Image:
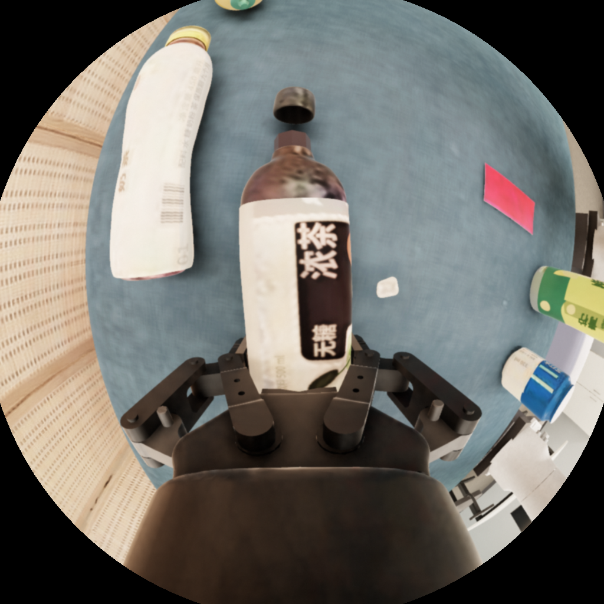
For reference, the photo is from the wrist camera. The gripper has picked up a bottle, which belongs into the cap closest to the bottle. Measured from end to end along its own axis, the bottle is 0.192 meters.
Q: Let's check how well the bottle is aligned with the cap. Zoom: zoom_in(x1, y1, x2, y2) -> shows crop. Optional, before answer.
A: zoom_in(220, 40, 430, 250)
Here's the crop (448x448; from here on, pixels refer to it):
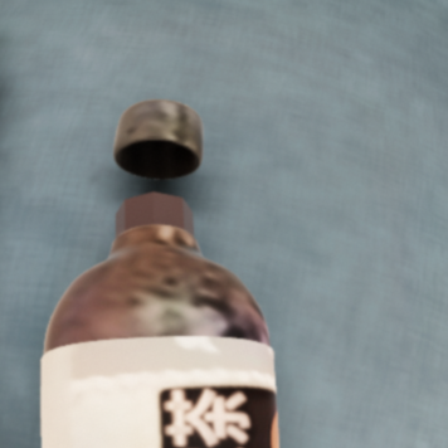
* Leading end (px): (154,212)
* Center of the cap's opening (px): (157,160)
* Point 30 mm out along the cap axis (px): (149,238)
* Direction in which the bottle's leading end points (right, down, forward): [-0.03, -0.99, -0.15]
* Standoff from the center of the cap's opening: 21 mm
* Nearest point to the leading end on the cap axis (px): (152,212)
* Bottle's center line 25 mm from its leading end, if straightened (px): (147,284)
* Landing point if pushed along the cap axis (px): (159,159)
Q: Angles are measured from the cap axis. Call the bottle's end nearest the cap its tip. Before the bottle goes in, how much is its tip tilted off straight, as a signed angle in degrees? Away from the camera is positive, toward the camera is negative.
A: +7°
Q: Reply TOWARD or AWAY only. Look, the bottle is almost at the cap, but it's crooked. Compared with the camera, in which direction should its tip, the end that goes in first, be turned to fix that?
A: TOWARD
